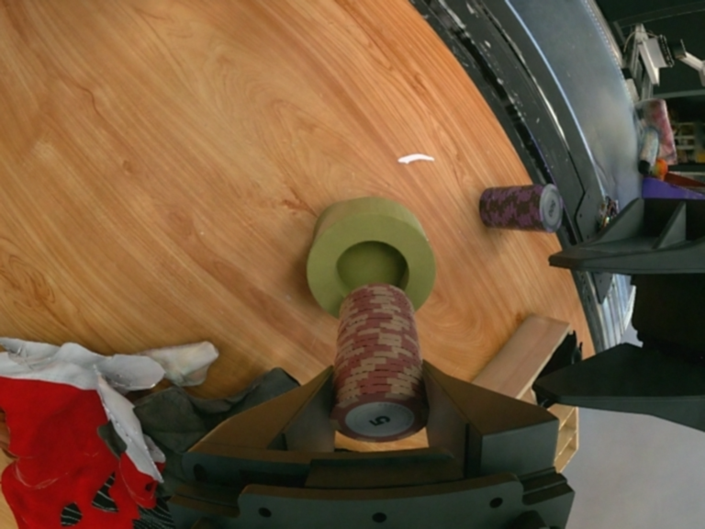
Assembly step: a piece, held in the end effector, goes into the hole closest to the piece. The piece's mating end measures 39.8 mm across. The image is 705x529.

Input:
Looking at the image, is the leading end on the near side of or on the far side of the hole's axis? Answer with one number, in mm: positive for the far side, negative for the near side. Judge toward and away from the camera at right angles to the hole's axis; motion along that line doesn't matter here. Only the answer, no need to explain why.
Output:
16.8

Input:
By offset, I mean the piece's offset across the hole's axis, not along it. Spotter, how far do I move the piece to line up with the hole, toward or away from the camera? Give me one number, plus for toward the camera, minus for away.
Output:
+16.8 mm

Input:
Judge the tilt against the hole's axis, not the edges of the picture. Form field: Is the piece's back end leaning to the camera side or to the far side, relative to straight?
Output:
The back end leans 5° to the far side.

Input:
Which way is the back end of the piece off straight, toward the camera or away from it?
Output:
Away from the camera, by 5°.
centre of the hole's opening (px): [371, 276]
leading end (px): [376, 313]
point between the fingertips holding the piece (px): [380, 375]
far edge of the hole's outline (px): [372, 307]
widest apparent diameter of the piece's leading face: 73 px
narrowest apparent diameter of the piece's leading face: 56 px
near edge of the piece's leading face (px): [375, 282]
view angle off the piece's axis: 40°
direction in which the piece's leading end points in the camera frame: [0.04, -0.52, 0.86]
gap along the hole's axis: 10.9 mm
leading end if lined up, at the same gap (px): [371, 286]
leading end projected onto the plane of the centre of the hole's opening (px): [376, 302]
